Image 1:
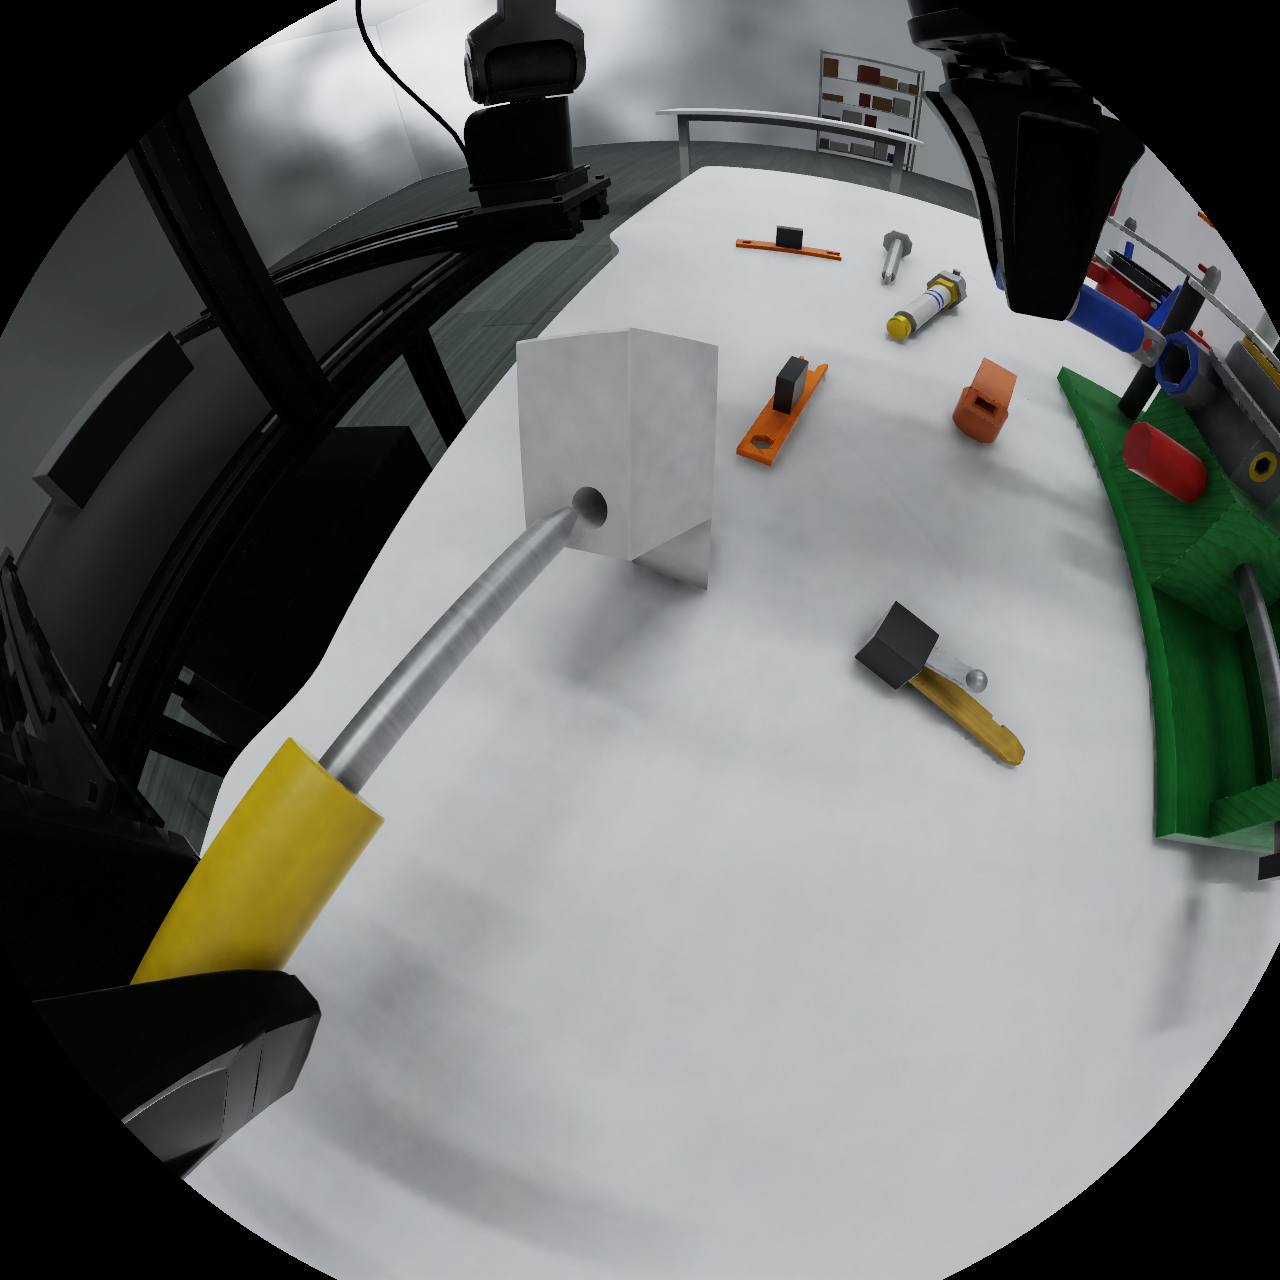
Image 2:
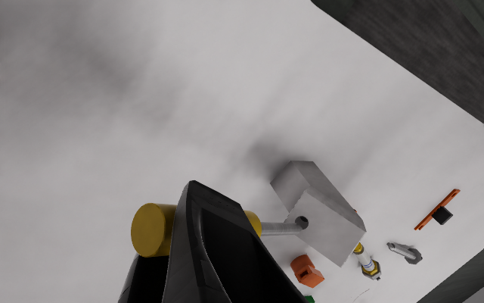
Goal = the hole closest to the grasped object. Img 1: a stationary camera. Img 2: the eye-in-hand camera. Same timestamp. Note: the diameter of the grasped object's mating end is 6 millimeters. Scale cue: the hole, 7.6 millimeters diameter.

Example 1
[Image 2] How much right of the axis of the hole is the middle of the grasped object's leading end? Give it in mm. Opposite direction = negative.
0.0
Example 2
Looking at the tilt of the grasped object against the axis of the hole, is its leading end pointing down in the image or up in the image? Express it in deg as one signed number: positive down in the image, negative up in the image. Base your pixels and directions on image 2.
10
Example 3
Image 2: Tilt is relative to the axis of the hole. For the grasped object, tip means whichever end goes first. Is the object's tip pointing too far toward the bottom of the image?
Yes
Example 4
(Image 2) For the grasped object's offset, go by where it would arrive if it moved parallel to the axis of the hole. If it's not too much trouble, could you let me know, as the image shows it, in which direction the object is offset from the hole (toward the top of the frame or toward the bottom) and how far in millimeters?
Toward the bottom of the frame, 1.9 mm
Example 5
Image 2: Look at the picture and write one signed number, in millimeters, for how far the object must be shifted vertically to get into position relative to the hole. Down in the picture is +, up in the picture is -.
-1.9 mm
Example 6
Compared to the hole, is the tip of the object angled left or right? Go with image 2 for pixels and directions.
Right.
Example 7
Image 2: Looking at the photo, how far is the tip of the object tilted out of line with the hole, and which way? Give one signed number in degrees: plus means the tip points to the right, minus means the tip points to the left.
18°
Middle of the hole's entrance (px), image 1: (589, 508)
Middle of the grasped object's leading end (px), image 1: (571, 512)
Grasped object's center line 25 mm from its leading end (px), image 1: (467, 622)
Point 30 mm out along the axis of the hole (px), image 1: (448, 563)
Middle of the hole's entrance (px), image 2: (301, 222)
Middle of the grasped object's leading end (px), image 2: (300, 228)
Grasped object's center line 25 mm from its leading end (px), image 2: (277, 228)
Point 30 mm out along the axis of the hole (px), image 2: (293, 235)
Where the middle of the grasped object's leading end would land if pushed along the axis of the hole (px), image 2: (301, 226)
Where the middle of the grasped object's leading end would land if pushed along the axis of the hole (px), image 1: (596, 503)
